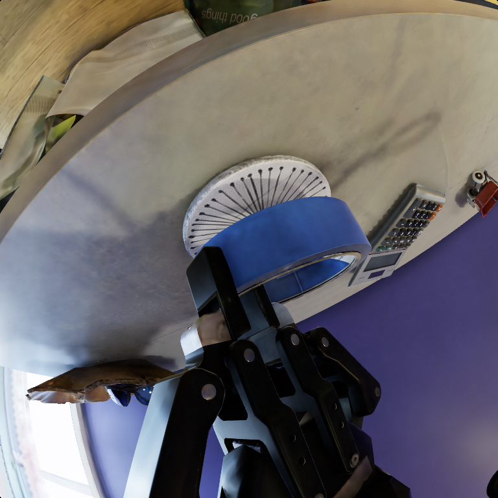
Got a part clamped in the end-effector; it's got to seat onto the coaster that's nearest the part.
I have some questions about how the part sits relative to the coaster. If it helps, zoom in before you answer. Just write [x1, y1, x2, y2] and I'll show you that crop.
[110, 100, 390, 380]
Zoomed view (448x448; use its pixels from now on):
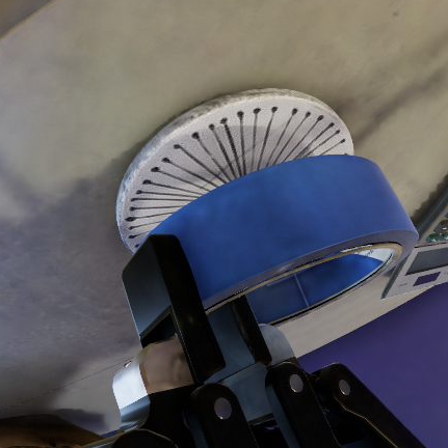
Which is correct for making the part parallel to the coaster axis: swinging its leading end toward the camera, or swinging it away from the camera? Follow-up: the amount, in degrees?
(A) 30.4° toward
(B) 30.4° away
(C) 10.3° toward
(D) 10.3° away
D
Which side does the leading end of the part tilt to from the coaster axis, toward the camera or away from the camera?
Toward
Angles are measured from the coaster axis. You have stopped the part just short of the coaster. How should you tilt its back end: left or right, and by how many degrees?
Right, 3.6°
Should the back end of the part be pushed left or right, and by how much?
Right, 3.6°
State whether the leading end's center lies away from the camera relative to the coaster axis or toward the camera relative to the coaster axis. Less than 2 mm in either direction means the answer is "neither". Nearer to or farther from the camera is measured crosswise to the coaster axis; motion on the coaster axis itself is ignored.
Toward
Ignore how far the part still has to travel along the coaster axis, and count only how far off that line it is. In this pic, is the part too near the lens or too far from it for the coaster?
Too near
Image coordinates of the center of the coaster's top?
(244, 205)
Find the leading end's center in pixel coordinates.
(266, 236)
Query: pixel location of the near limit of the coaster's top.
(198, 116)
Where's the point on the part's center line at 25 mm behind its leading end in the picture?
(292, 301)
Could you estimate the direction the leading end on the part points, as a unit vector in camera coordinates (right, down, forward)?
[-0.32, -0.87, 0.38]
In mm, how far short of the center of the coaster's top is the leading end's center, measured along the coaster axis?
24.8 mm
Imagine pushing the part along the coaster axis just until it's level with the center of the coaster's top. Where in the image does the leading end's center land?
(241, 187)
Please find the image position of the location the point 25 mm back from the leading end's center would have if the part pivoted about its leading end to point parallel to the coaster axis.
(295, 296)
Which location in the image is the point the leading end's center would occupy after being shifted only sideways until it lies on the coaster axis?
(268, 252)
